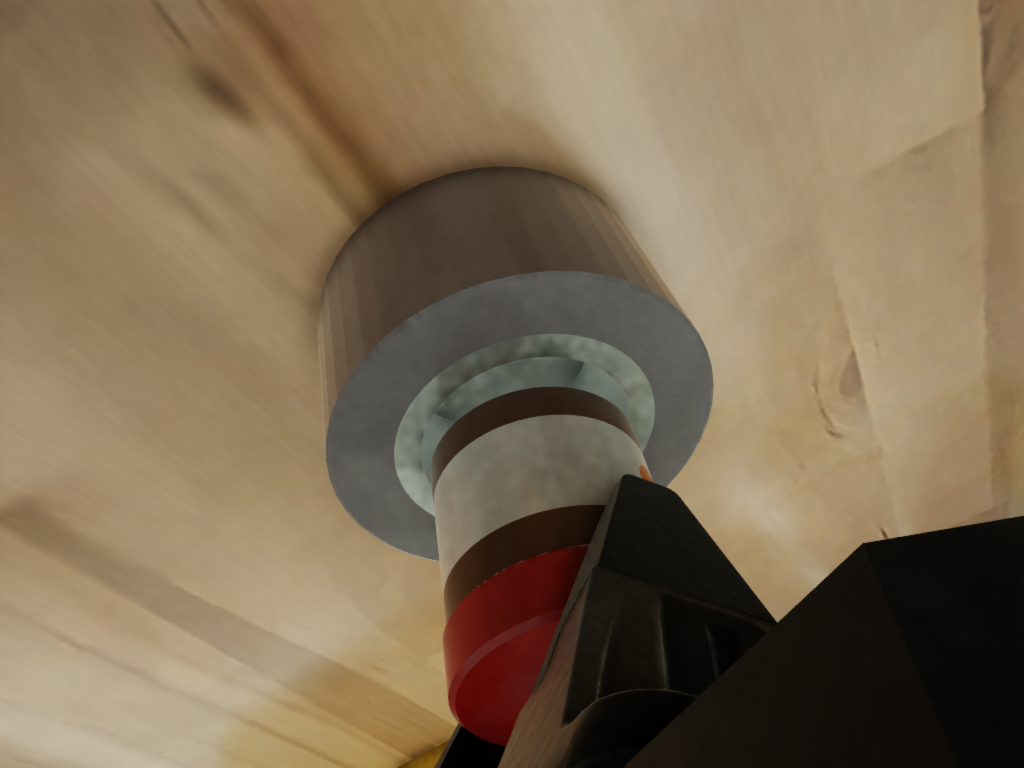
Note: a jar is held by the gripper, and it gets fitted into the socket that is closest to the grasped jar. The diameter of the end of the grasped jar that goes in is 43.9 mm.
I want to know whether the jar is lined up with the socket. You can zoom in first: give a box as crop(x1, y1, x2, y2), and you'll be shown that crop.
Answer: crop(320, 220, 700, 600)
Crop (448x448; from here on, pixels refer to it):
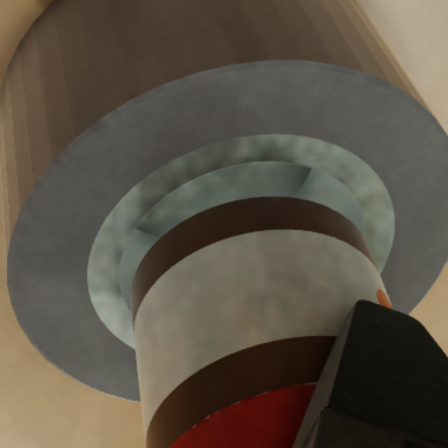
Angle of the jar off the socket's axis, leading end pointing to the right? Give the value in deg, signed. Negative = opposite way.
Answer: 3.7
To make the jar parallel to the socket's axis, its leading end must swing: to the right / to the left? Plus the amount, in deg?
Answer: 3.7 degrees left
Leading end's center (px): x=250, y=281
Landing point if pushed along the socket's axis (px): x=243, y=260
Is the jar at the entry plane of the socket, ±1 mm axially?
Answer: No
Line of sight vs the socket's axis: 46.6 degrees
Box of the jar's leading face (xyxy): [132, 190, 366, 357]
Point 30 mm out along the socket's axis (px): x=288, y=389
